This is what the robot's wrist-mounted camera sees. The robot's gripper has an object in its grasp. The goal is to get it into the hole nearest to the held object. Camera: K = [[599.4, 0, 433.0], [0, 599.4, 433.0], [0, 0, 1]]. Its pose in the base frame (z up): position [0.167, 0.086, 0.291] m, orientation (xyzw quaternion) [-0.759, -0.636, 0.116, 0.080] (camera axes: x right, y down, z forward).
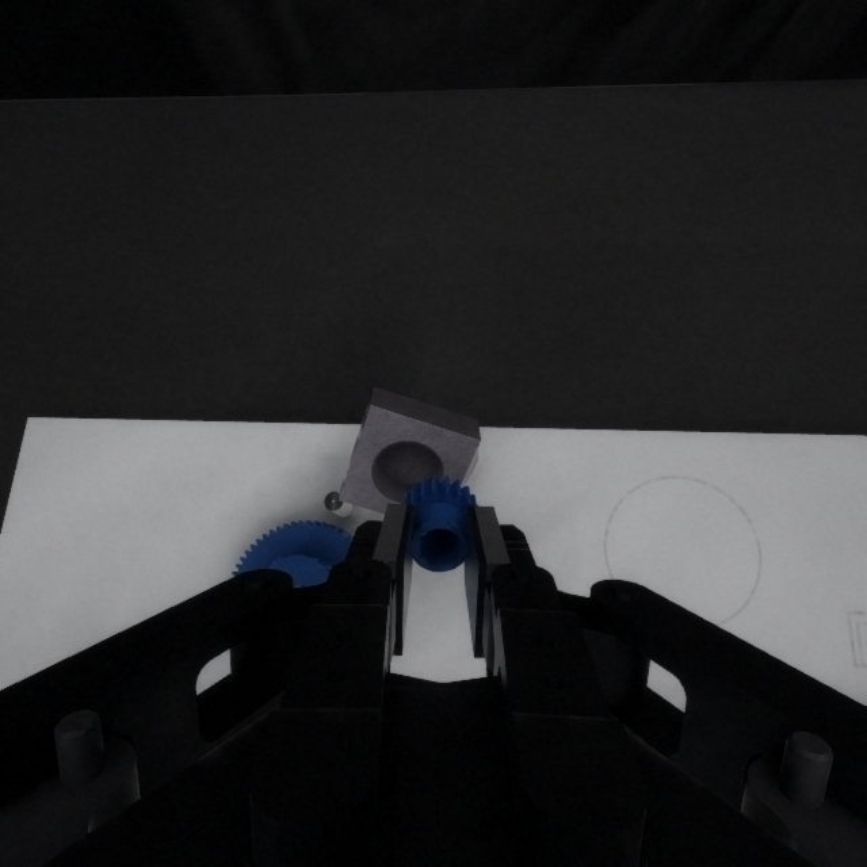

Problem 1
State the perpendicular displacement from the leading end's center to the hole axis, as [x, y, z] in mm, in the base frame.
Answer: [-1.4, -10.0, 0.6]
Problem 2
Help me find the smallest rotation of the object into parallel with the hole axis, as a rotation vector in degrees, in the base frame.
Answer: [1, 6, 0]
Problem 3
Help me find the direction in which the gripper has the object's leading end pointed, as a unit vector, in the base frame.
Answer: [-0.59, 0.05, -0.80]
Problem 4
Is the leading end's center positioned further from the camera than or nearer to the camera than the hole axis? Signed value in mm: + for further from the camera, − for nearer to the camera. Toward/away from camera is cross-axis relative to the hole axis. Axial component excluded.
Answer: -1
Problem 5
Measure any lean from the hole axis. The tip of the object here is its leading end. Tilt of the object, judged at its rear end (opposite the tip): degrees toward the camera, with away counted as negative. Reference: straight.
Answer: 6°
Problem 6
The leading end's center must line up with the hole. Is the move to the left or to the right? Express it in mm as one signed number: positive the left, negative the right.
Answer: 10
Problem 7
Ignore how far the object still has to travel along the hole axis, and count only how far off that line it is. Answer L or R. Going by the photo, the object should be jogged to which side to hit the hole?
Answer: L
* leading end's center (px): [439, 510]
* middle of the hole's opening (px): [407, 473]
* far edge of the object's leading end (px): [438, 543]
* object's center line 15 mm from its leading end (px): [439, 536]
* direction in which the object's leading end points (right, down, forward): [0.01, -0.35, 0.94]
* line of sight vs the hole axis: 30°
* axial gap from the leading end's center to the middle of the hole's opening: 22 mm
